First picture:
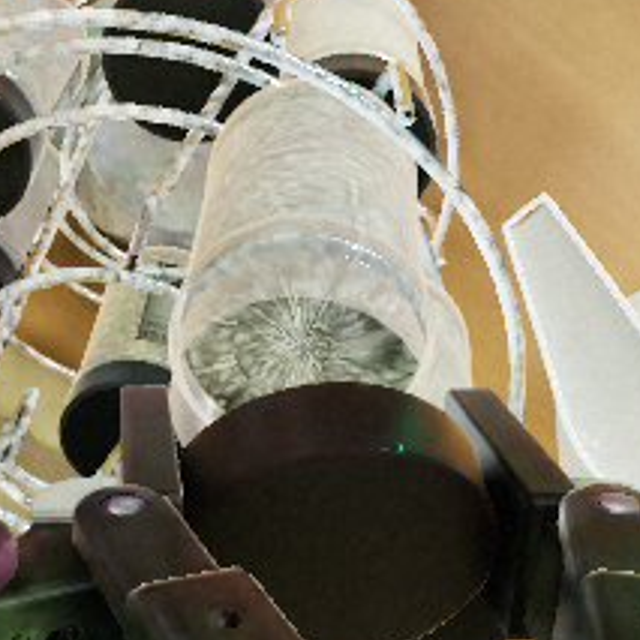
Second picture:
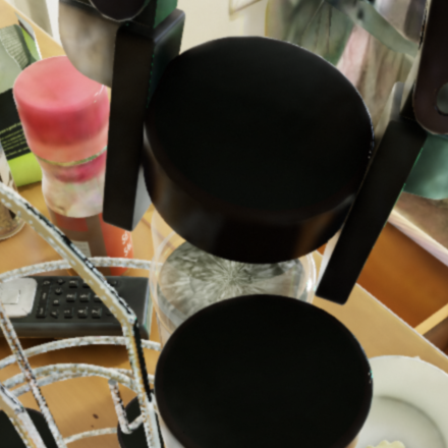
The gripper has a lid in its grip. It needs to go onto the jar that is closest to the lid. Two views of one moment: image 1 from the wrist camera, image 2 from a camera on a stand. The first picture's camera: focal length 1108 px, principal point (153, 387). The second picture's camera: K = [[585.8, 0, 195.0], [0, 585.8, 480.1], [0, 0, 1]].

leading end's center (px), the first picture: (319, 497)
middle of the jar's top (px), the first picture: (300, 357)
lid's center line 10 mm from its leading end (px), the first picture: (330, 551)
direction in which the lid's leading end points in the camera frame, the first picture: [-0.03, -0.66, 0.75]
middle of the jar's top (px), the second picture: (232, 267)
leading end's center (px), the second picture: (249, 173)
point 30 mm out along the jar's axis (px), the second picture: (235, 162)
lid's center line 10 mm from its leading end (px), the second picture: (259, 133)
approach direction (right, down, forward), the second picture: [0.04, 0.43, 0.90]
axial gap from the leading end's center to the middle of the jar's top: 31 mm
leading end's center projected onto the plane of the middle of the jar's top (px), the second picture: (244, 280)
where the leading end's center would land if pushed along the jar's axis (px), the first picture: (323, 377)

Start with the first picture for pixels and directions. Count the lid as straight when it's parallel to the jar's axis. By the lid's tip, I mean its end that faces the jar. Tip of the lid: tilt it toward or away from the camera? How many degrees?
Away, 7°

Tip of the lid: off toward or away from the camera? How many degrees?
Toward, 7°

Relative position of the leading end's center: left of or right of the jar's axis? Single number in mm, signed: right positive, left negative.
+4

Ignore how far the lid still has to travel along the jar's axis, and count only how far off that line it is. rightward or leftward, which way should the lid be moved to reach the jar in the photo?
leftward

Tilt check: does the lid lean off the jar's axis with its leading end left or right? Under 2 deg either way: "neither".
left

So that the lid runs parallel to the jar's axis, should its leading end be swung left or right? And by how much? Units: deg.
right, 9 deg

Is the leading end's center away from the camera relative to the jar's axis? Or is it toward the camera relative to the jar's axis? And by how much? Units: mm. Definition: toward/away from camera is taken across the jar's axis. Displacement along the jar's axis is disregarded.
away, 4 mm

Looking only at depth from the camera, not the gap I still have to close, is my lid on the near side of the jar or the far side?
It's on the far side.

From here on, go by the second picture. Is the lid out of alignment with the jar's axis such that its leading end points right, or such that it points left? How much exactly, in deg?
left, 8 deg

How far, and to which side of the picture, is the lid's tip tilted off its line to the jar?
8° to the left
